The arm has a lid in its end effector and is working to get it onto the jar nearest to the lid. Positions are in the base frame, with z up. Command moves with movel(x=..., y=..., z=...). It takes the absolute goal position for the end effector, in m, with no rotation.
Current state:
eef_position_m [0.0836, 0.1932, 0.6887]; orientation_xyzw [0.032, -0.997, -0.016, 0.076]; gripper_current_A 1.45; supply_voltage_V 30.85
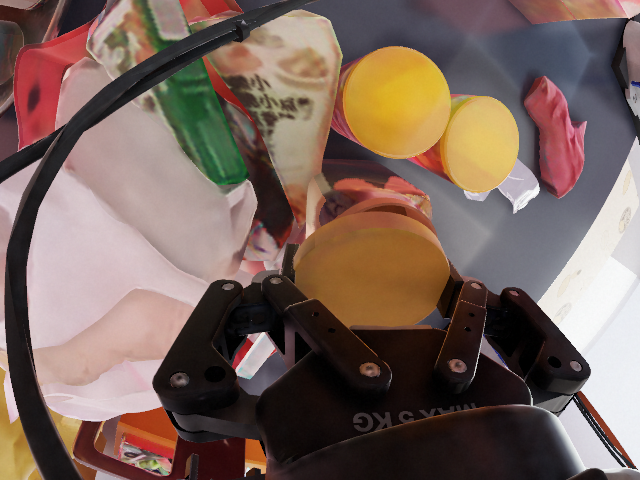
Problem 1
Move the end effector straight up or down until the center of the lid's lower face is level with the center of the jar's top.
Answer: movel(x=0.0836, y=0.1932, z=0.6674)
